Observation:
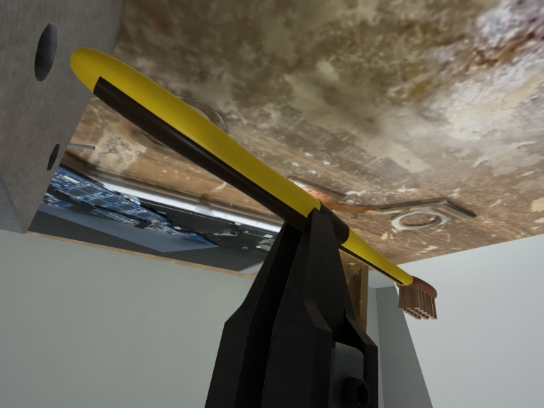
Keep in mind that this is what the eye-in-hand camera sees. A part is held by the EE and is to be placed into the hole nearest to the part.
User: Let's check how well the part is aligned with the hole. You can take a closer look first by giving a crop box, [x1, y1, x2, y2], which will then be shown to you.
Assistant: [0, 0, 280, 280]
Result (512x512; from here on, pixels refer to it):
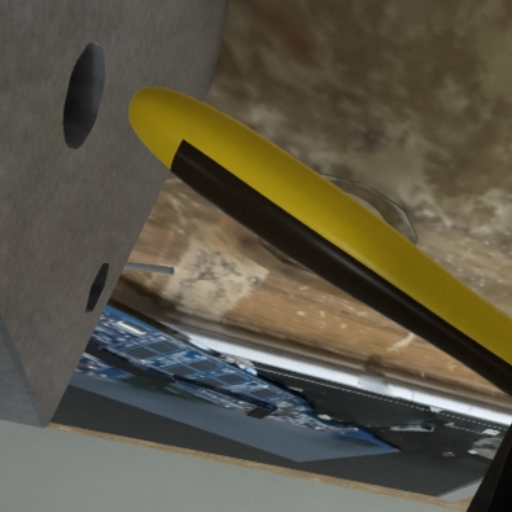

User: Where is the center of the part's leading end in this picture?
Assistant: [134, 101]

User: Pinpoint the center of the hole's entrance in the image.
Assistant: [85, 97]

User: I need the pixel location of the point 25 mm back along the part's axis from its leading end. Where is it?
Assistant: [344, 243]

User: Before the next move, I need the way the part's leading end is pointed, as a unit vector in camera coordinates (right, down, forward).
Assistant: [-0.74, -0.48, -0.47]

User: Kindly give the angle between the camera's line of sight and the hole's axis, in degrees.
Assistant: 76

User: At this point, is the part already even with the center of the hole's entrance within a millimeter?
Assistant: no

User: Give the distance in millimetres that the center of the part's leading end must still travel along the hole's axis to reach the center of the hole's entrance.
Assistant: 4.5 mm

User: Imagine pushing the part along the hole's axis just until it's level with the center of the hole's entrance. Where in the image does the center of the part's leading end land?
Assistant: [83, 77]

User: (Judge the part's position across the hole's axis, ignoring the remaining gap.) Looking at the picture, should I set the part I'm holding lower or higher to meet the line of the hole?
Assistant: lower

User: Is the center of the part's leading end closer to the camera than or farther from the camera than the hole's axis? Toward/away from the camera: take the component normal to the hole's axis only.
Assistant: closer

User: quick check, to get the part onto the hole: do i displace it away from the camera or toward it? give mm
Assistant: away from the camera, 2.3 mm
